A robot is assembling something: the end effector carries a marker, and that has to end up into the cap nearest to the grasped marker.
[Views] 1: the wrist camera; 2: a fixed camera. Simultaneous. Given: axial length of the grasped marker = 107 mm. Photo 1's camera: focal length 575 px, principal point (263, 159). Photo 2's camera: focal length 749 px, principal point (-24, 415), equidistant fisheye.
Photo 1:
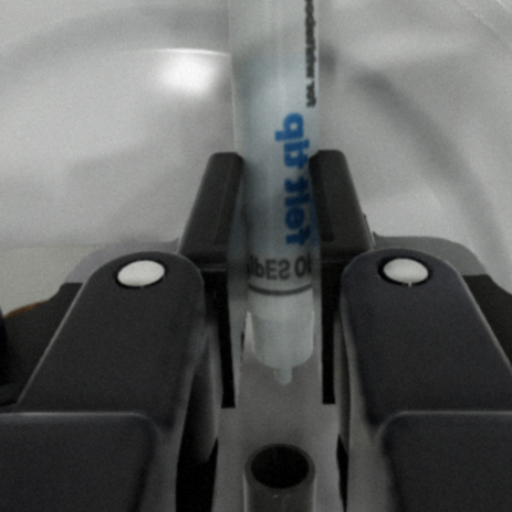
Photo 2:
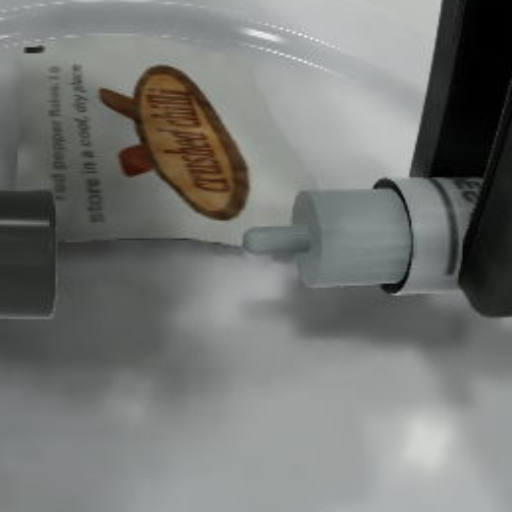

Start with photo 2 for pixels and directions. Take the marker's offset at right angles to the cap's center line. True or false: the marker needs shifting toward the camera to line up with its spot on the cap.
False
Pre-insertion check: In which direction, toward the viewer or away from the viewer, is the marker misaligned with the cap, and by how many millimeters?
Toward the viewer, 2.9 mm
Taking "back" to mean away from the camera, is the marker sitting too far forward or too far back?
too far forward
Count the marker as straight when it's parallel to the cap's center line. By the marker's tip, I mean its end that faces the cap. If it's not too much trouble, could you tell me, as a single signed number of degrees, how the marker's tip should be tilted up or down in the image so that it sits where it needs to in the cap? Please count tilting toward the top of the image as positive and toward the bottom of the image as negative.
+6°
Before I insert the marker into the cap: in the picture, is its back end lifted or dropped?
Lifted
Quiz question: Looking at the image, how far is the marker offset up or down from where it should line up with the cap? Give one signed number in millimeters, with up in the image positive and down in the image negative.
+1.9 mm
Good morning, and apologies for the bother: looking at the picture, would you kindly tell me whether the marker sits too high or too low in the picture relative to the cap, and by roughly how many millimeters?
Too high, by 1.9 mm
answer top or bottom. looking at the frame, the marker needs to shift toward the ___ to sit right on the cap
bottom
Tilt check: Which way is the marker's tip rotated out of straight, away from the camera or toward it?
The tip is rotated 4° away from the camera.
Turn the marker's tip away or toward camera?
toward
